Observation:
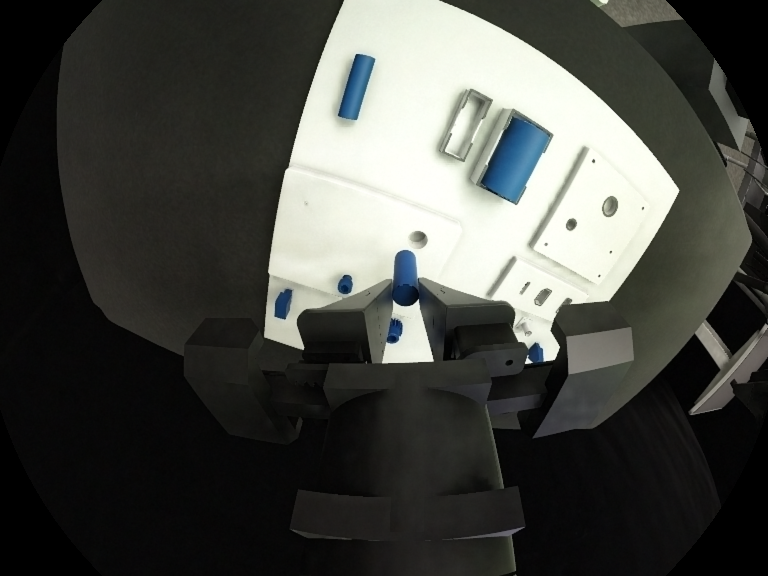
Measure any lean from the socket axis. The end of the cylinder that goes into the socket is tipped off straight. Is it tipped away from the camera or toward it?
away
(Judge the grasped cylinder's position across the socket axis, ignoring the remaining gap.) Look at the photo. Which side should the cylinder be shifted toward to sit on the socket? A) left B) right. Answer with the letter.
B
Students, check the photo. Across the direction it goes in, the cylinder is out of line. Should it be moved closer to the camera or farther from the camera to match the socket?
Closer
